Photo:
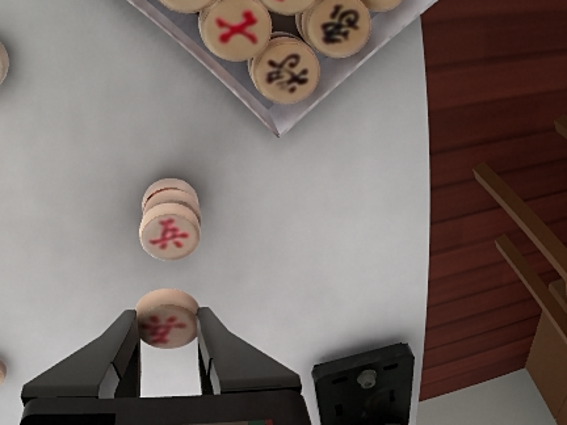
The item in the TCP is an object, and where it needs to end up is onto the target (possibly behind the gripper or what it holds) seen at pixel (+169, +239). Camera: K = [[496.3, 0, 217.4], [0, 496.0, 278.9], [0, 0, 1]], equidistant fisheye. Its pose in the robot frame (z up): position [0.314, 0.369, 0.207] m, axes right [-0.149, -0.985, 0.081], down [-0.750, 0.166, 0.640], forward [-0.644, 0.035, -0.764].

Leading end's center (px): (167, 310)
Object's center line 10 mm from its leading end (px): (167, 328)
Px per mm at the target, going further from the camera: 1.9
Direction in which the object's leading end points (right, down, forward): [-0.08, -0.66, 0.75]
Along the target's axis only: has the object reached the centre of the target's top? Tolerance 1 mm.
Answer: No
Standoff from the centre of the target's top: 32.0 mm
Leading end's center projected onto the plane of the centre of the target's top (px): (167, 261)
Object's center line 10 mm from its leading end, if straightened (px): (167, 328)
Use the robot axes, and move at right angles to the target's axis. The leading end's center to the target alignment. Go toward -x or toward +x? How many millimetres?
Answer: 11.9 mm +x
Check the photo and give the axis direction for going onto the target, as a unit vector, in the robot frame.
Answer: [0.00, 0.00, -1.00]
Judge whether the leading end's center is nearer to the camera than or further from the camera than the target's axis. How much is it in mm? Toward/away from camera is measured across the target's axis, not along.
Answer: 12.4 mm further
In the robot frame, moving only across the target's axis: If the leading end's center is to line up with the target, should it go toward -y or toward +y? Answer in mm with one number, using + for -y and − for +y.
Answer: 3.7
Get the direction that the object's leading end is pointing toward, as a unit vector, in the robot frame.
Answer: [0.02, -0.01, -1.00]
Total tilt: 1 degree
